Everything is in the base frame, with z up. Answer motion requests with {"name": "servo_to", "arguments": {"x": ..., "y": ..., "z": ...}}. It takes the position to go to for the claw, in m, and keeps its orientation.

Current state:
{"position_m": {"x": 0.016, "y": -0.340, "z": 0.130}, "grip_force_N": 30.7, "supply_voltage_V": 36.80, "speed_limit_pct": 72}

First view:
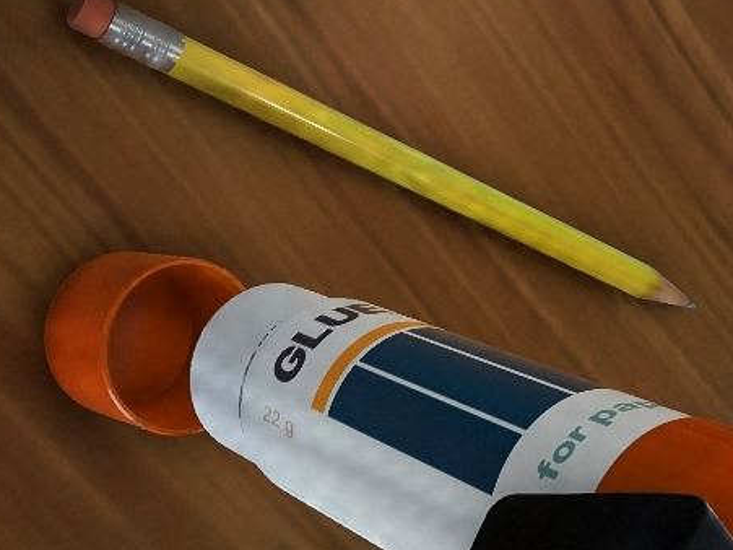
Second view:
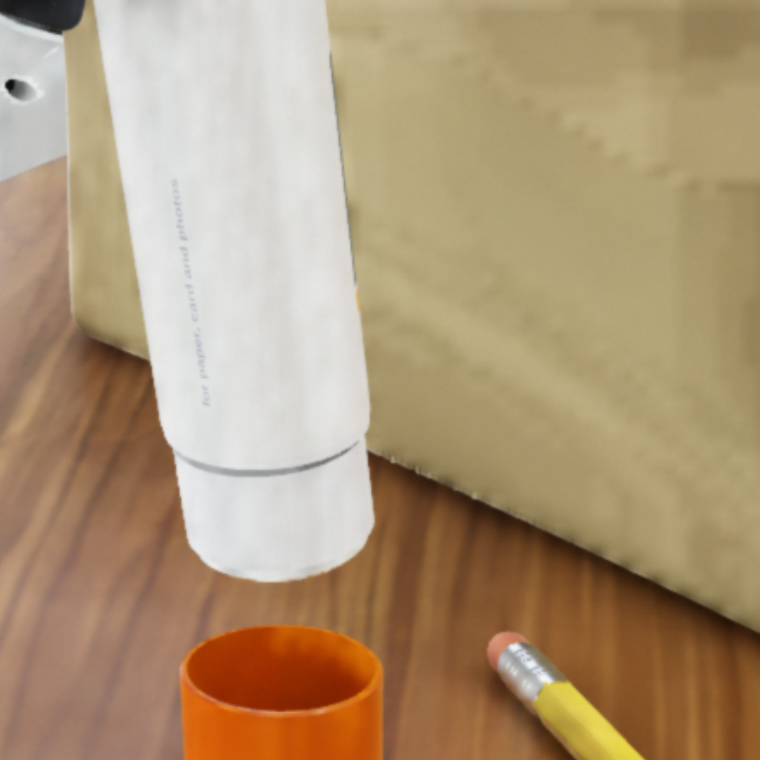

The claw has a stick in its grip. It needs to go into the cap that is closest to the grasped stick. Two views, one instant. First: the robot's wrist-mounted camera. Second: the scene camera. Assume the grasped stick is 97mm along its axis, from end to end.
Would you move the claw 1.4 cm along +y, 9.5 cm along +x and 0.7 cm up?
{"name": "servo_to", "arguments": {"x": 0.111, "y": -0.326, "z": 0.137}}
